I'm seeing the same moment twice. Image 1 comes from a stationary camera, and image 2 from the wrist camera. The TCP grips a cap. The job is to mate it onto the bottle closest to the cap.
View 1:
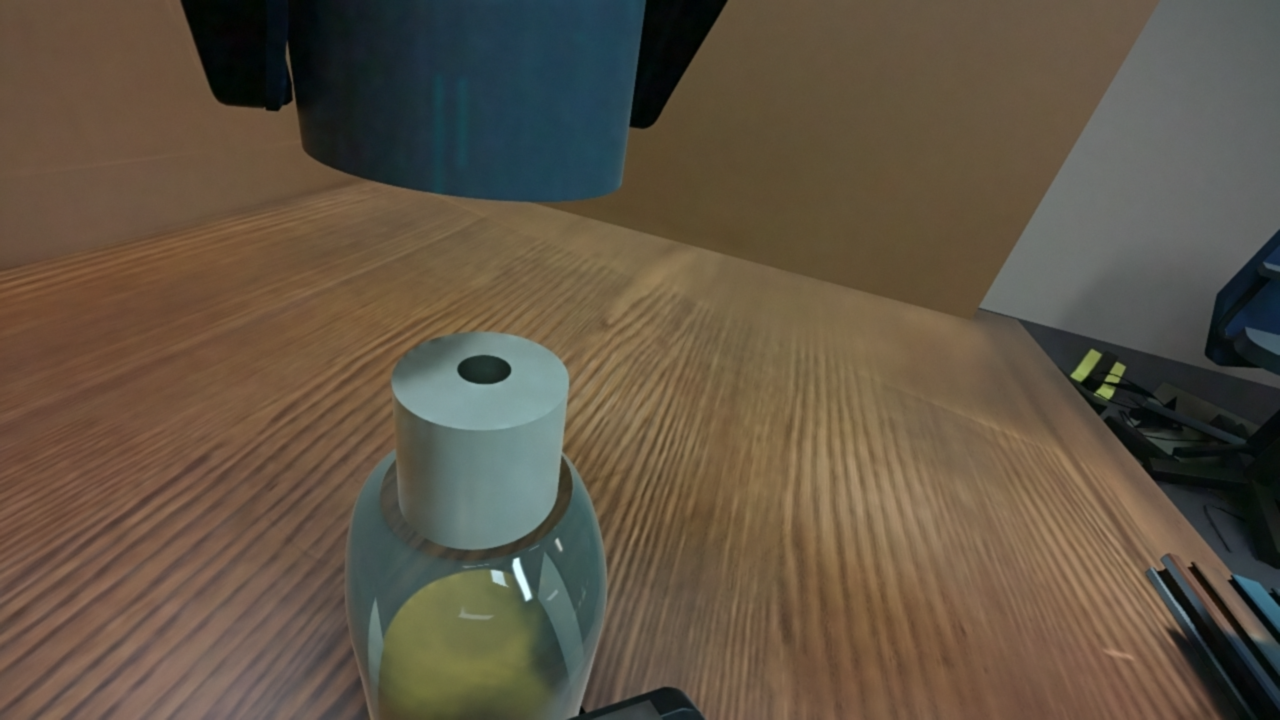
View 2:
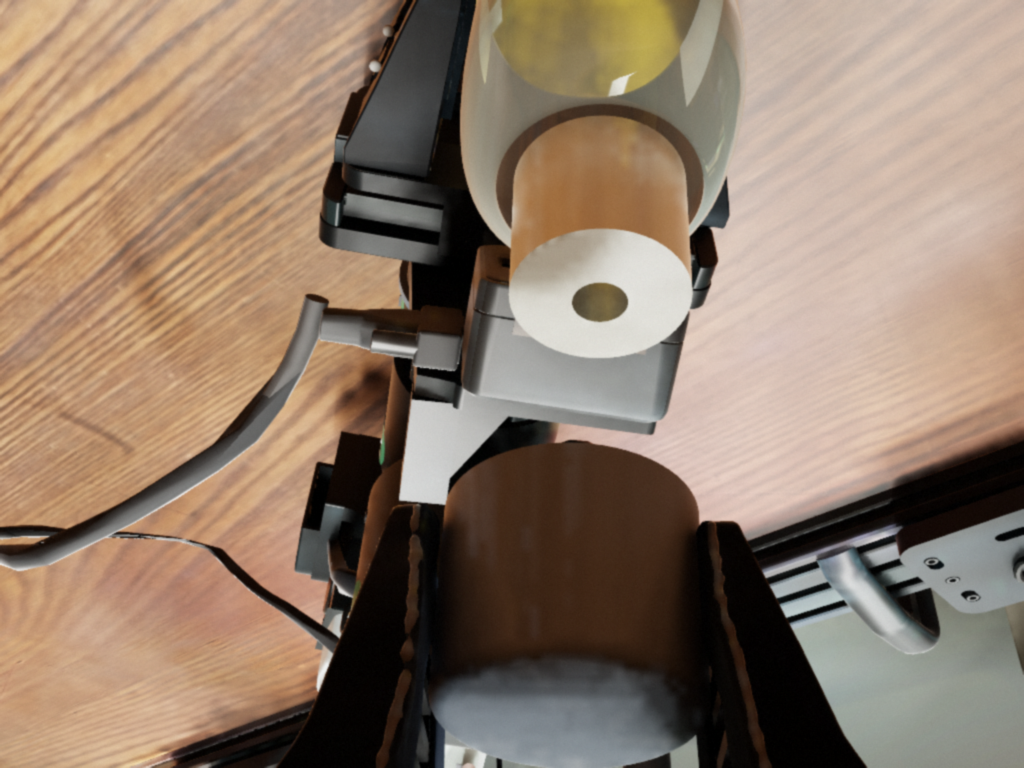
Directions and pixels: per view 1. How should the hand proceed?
Shift the cap 1.5 mm right and 6.8 mm farther from the camera. Then slide it straight on.
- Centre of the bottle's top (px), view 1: [484, 369]
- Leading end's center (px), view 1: [476, 157]
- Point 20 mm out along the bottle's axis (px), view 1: [487, 246]
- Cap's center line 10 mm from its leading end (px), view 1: [477, 52]
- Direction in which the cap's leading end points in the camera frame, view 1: [-0.17, 0.84, 0.51]
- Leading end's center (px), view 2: [570, 520]
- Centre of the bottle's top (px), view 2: [600, 302]
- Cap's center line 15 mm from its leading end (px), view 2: [569, 627]
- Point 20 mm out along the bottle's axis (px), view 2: [600, 412]
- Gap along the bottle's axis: 32.8 mm
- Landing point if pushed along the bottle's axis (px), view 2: [574, 330]
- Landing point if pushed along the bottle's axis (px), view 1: [473, 396]
